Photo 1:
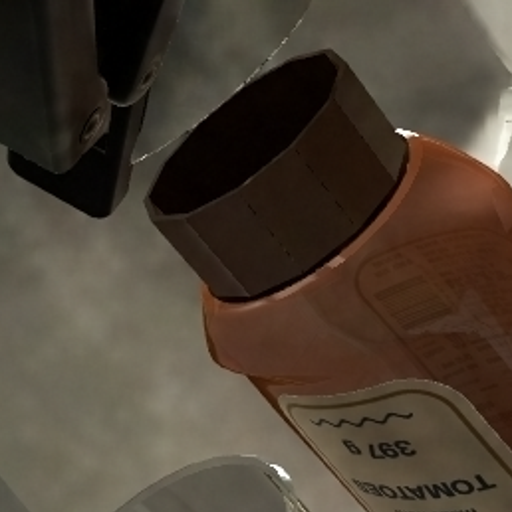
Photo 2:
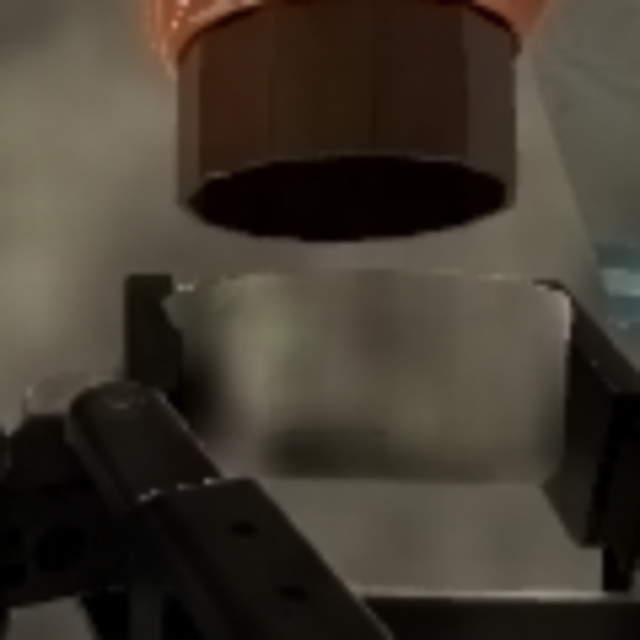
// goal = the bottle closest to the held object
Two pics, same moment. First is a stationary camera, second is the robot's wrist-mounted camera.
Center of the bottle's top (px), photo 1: [241, 132]
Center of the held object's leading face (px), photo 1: [197, 72]
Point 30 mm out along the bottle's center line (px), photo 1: [140, 6]
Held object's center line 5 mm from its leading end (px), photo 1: [180, 50]
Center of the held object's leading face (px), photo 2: [358, 305]
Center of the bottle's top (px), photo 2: [341, 205]
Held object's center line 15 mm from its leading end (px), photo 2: [357, 413]
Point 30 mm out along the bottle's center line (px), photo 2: [343, 414]
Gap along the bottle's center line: 15.1 mm
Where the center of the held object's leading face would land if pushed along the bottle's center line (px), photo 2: [357, 200]
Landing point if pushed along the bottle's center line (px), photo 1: [247, 134]

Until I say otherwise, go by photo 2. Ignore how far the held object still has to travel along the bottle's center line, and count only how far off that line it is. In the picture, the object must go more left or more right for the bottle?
More left

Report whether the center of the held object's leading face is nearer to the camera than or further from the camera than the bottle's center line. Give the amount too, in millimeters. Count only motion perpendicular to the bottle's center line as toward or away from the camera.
2.5 mm nearer

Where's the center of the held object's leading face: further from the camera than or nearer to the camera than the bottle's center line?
Nearer
